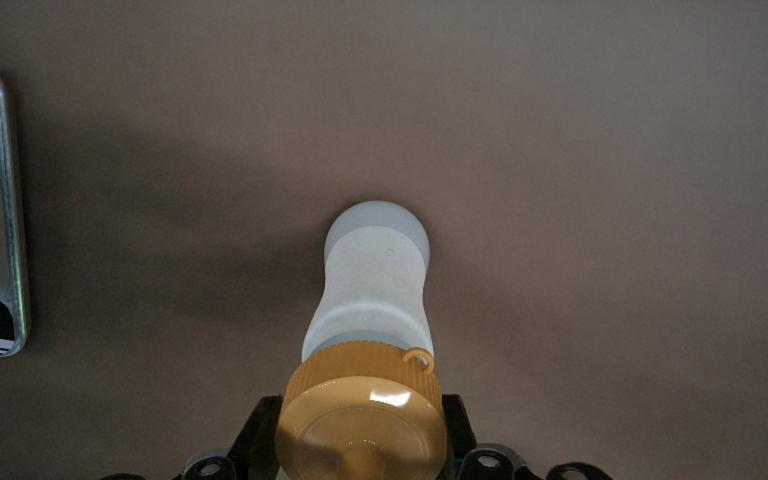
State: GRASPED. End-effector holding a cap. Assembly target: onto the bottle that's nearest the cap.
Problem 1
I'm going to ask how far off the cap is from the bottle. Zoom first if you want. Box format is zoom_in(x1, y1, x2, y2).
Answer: zoom_in(190, 190, 480, 480)
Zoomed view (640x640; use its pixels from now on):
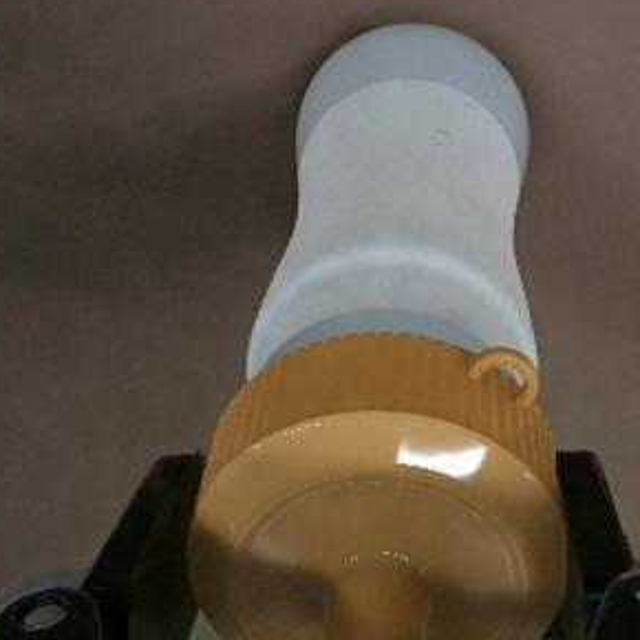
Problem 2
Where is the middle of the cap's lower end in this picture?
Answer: (384, 476)
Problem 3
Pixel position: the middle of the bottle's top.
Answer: (391, 389)
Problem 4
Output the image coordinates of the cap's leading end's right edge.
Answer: (556, 488)
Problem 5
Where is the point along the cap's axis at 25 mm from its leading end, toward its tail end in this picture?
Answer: (376, 614)
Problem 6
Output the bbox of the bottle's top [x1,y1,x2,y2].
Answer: [249, 260, 533, 506]
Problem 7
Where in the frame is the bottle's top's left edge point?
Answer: (248, 377)
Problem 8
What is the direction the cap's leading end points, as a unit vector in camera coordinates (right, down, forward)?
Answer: [0.00, -0.38, 0.93]
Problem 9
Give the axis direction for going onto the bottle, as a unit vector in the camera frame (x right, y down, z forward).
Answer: [0.02, -0.31, 0.95]
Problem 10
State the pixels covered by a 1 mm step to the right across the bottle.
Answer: 5.7
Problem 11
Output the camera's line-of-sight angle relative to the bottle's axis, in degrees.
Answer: 34°
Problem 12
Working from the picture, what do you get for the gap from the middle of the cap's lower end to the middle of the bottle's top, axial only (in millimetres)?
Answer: 23.3 mm
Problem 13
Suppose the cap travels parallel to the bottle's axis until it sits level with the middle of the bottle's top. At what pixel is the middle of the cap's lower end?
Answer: (391, 388)
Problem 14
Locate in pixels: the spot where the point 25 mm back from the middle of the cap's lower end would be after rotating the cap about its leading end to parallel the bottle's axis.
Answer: (373, 604)
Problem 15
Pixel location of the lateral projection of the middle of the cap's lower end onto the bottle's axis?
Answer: (383, 476)
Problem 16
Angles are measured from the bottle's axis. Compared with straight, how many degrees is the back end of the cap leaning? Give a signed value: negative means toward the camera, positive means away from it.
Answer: +4°
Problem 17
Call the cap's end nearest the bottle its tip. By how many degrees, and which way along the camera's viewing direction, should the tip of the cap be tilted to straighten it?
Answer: 4° away from the camera
